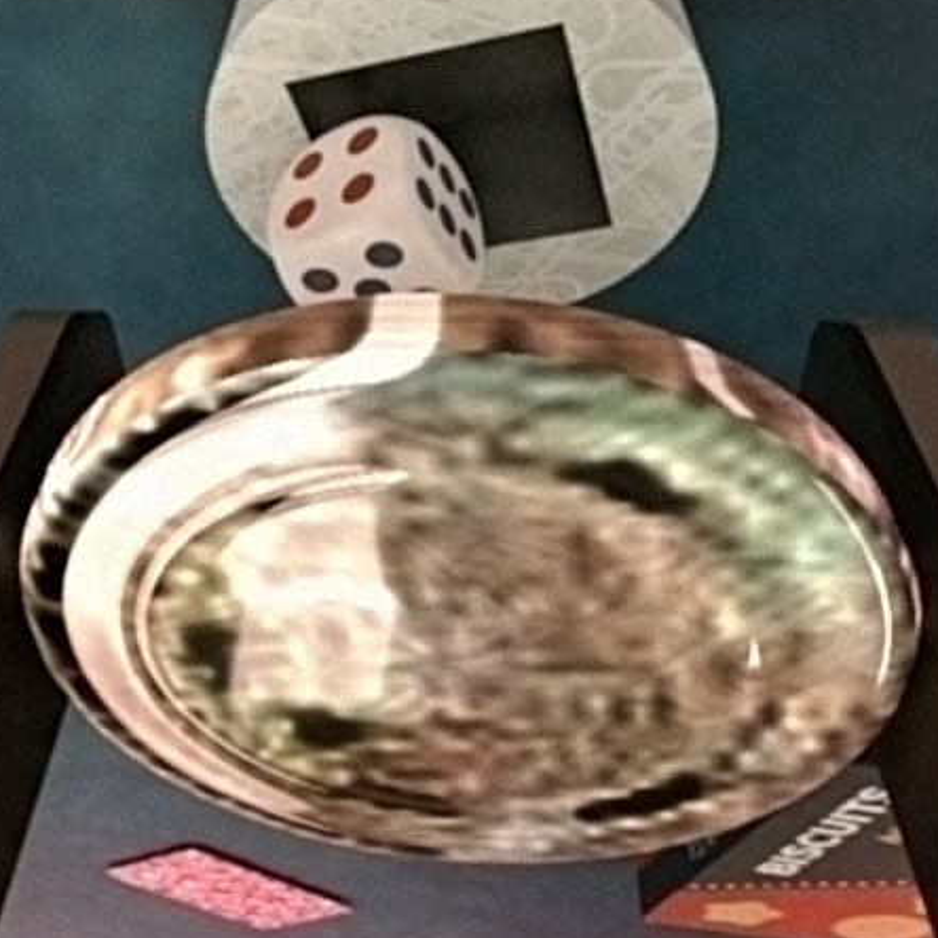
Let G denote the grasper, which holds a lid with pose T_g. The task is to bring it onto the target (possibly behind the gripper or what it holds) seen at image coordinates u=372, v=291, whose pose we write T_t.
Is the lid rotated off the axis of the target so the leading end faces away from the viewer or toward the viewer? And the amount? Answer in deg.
6.4° away
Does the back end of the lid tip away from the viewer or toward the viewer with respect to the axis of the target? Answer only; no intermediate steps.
toward
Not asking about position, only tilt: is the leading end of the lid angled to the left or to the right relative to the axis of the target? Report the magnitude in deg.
0.7° right
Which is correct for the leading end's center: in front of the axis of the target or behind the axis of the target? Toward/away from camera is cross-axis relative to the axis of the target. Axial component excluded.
in front
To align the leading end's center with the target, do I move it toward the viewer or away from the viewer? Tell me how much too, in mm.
5.2 mm away
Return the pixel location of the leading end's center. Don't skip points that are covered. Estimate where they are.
(451, 607)
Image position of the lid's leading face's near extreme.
(477, 294)
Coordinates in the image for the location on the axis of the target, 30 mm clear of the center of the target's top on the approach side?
(349, 599)
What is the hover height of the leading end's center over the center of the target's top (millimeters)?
32.4
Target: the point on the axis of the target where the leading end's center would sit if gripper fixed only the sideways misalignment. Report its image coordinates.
(347, 633)
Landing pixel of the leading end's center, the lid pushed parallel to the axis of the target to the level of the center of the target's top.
(449, 259)
